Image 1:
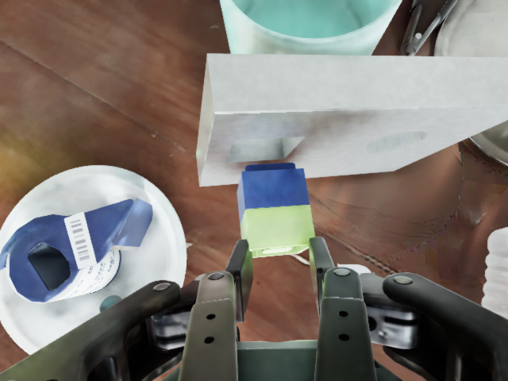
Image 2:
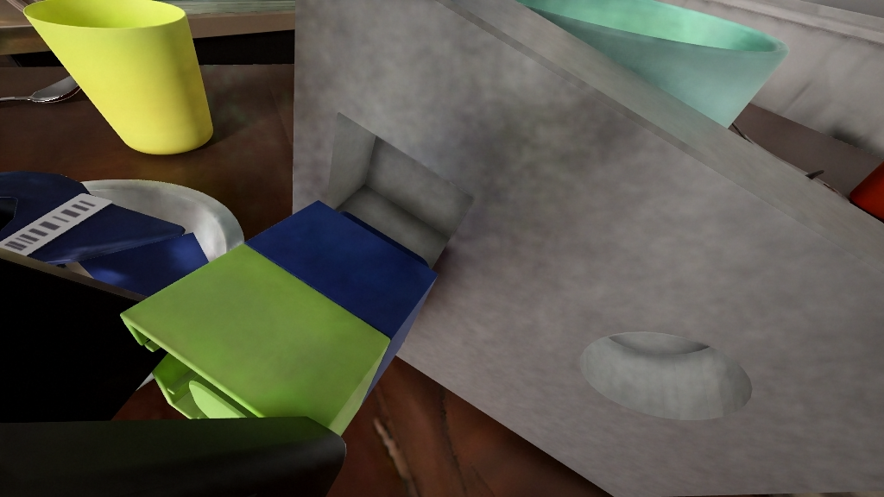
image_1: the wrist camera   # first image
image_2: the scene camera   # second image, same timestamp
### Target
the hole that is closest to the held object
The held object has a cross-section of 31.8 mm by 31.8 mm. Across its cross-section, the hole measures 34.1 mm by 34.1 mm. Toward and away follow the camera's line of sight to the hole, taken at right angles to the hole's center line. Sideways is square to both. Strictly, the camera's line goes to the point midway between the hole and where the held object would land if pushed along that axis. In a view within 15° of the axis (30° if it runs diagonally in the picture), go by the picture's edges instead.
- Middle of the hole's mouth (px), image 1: (262, 150)
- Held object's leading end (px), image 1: (267, 173)
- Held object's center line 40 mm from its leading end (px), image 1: (276, 246)
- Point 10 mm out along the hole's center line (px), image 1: (264, 169)
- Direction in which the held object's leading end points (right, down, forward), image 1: [-0.11, -0.94, 0.31]
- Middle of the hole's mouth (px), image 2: (387, 208)
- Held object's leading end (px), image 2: (374, 270)
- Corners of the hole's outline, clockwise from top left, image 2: (337, 111), (474, 197), (424, 281), (324, 217)
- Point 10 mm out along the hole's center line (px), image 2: (364, 232)
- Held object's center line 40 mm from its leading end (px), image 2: (239, 406)
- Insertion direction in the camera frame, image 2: [0.41, -0.61, 0.68]
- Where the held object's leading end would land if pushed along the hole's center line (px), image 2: (391, 250)
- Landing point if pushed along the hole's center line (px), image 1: (264, 158)
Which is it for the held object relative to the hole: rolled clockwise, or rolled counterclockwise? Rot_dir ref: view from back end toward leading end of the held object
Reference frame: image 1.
Counterclockwise
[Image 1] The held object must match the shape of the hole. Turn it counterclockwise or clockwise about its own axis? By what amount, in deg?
Clockwise, 4°
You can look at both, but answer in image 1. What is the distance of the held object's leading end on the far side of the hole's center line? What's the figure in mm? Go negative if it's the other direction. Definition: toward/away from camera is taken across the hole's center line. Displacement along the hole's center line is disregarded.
+14.2
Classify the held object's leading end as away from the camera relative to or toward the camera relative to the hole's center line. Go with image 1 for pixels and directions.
Away
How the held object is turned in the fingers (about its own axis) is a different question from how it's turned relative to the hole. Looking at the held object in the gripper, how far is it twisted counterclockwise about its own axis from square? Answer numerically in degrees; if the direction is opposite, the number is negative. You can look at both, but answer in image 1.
-14
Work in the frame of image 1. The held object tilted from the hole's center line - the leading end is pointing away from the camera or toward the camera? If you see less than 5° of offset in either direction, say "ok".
Away
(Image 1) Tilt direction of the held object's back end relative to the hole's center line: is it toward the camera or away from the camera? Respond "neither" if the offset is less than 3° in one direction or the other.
Toward
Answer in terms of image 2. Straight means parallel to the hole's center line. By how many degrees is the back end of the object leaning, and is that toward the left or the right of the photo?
4°, toward the left.
